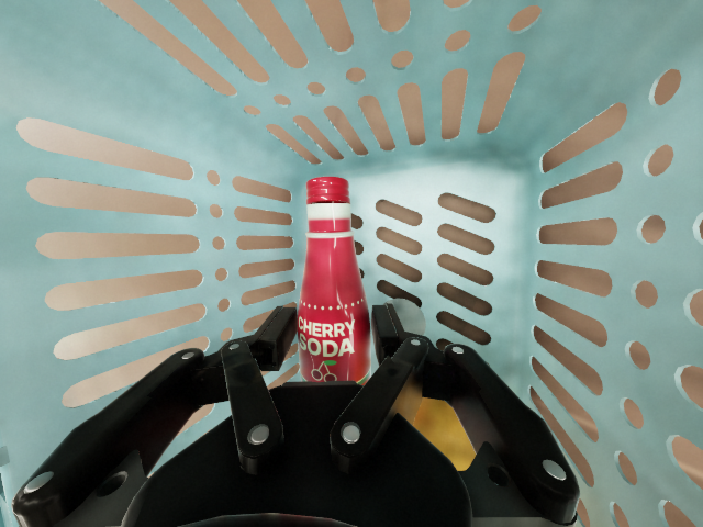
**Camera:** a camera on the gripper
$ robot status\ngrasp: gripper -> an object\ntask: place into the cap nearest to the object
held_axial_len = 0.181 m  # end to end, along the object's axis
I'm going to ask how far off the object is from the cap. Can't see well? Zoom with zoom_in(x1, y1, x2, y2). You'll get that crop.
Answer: zoom_in(210, 160, 460, 410)
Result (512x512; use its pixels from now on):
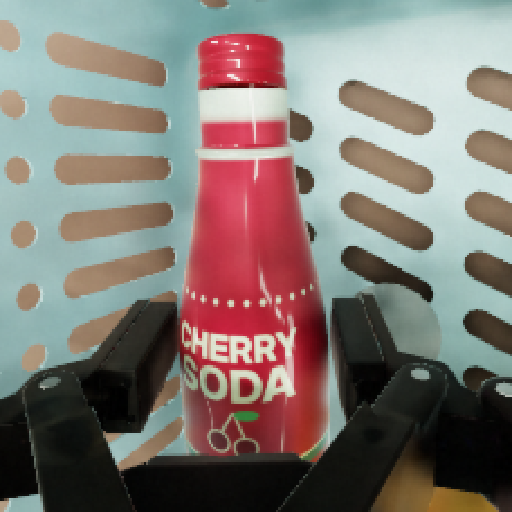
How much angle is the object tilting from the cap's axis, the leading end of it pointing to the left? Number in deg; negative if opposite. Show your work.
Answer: Leading end at (243, 91)
50 mm back along its center line: (250, 241)
If it were straight, that would be at (252, 245)
The difference has a component of 1.9 px to the left
At about 2.96 px/mm, that's 1.9 / 2.96 = 0.6 mm
Its rear end leans asin(0.6 / 50) = 1° that way, so its leading end points to the right
Answer: -1
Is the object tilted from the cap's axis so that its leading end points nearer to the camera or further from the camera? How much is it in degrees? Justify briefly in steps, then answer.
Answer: If it were straight, the object would be seen about 80° from end-on
It's seen about 86° from end-on
Its rear end leans 86 - 80 = 6° further from the camera, so its leading end points nearer to the camera
Answer: Nearer, 6°
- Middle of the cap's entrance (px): (243, 92)
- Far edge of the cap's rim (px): (243, 99)
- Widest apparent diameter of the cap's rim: 82 px
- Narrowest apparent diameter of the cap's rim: 15 px
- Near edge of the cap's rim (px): (242, 83)
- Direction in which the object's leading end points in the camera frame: [-0.02, -0.98, -0.20]
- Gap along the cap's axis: 3.1 mm
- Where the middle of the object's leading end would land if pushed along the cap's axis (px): (243, 81)
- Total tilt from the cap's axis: 7°
